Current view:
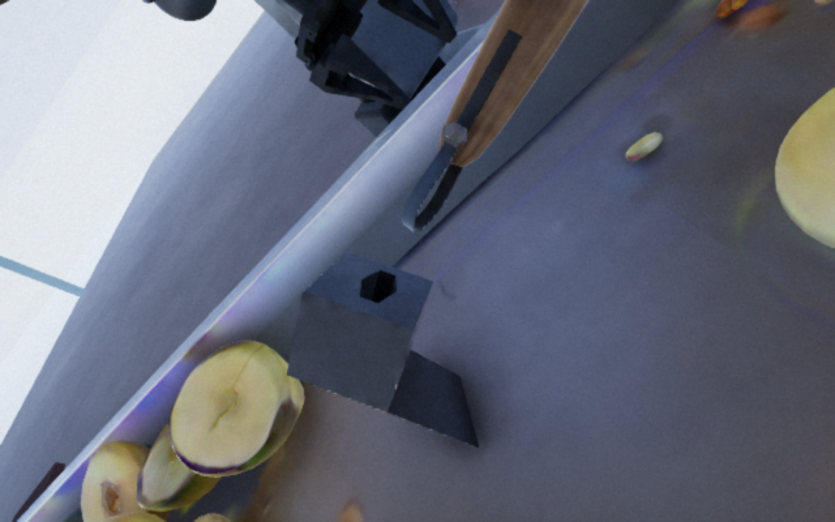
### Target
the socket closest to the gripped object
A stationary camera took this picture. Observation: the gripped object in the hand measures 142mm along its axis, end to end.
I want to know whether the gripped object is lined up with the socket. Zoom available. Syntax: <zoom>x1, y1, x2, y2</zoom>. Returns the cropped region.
<zoom>170, 0, 660, 490</zoom>
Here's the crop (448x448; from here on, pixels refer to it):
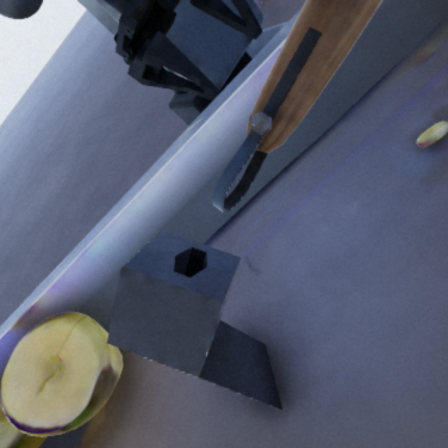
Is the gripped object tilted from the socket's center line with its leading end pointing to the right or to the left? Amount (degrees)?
14° left
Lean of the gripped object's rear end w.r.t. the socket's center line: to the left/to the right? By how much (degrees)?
14° right
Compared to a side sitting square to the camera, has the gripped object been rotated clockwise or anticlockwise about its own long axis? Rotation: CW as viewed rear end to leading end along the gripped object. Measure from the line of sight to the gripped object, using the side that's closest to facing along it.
clockwise
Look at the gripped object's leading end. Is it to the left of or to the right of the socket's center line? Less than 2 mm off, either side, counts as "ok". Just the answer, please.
right
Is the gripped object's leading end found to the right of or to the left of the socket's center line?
right
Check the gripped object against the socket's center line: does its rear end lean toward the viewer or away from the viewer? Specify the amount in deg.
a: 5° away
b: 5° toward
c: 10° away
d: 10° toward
a
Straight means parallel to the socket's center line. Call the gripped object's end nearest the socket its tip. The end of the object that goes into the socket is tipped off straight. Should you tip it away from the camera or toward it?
away
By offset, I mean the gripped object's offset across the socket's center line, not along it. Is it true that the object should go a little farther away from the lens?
Yes
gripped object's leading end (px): (220, 209)
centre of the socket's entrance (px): (191, 261)
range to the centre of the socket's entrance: 14.6 cm
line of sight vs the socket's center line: 63°
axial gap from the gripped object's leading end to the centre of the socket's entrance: 26 mm
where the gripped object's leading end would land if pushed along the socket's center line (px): (201, 275)
